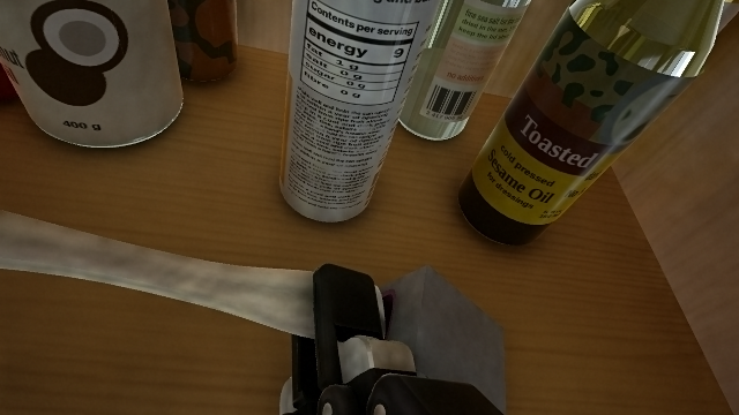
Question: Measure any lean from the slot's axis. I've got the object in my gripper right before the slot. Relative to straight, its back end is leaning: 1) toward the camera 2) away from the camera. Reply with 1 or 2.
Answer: 1

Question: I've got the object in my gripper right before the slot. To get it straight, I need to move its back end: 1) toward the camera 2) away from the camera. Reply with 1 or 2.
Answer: 2

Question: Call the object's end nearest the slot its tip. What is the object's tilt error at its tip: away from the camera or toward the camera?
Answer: The tip is off by 11° away from the camera.

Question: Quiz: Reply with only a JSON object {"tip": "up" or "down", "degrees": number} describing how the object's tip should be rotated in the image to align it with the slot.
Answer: {"tip": "down", "degrees": 21}

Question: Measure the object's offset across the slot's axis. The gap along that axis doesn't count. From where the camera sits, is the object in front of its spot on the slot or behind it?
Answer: in front
